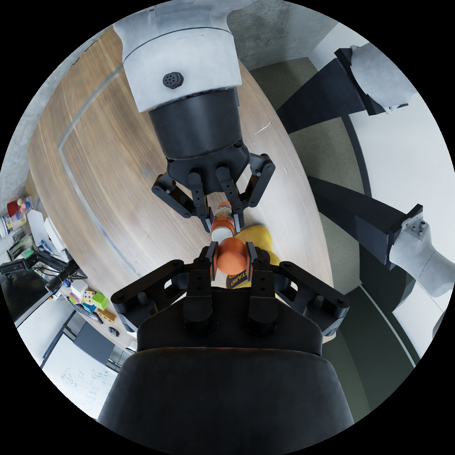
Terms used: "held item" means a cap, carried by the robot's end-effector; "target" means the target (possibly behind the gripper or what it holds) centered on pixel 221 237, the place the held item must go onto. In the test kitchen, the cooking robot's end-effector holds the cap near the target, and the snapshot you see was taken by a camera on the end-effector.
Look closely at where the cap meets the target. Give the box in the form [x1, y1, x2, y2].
[180, 190, 280, 290]
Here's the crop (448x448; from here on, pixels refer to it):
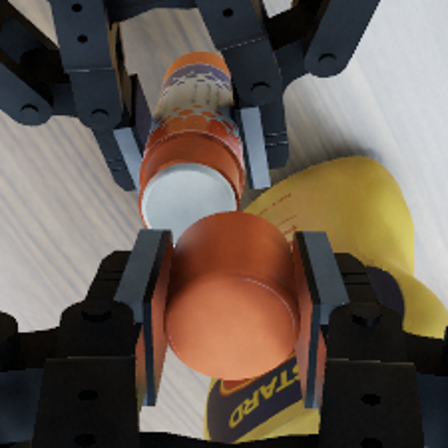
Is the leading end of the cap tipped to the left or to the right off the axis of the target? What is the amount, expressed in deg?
0°
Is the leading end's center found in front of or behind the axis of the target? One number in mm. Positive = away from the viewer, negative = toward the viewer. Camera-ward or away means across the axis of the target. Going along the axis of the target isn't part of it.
5
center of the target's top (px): (187, 210)
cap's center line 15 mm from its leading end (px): (232, 303)
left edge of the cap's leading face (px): (171, 261)
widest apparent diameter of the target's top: 94 px
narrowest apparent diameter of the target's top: 83 px
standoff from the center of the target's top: 16 mm
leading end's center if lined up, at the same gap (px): (184, 242)
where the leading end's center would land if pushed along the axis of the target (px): (232, 231)
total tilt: 0°
